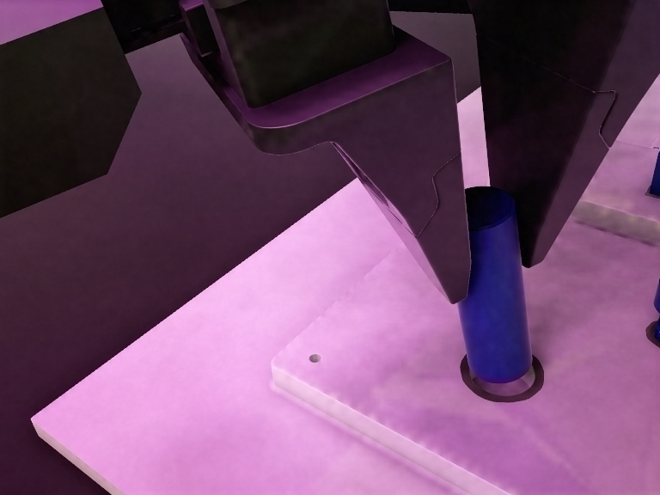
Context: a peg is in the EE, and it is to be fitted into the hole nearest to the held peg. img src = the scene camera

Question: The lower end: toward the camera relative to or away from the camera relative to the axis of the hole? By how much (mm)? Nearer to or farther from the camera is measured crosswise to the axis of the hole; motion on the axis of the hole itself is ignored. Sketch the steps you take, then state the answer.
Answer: Lower end at [500, 360], hole at [501, 371]
Gap along the axis ≈ 7.1 mm
Pushed straight in, it lands at [498, 379]
Its miss has a component of 8.7 px toward the camera
Scale that way ≈ 2.73 px/mm
Offset = 8.7 / 2.73 = 3.2 mm
=> toward, 3.2 mm

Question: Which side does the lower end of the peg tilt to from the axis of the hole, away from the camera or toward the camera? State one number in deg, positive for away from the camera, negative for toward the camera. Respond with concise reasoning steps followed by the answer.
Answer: If it were straight, the peg would be seen about 46° from end-on
It's seen about 42° from end-on
Its rear end leans 46 - 42 = 4° toward the camera, so its lower end points away from the camera
=> +4

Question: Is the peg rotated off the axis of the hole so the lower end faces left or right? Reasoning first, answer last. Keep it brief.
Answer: Lower end at [500, 360]
30 mm back along its center line: [487, 273]
If it were straight, that would be at [508, 267]
The difference has a component of 20.7 px left
At about 4.43 px/mm, that's 20.7 / 4.43 = 4.7 mm
Its rear end leans asin(4.7 / 30) = 9° that way, so its lower end points right
=> right
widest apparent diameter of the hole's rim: 67 px
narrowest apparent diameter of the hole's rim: 46 px
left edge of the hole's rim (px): [469, 367]
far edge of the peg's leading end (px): [501, 337]
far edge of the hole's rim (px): [504, 349]
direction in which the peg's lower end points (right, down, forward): [0.24, 0.77, 0.59]
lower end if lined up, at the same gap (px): [503, 352]
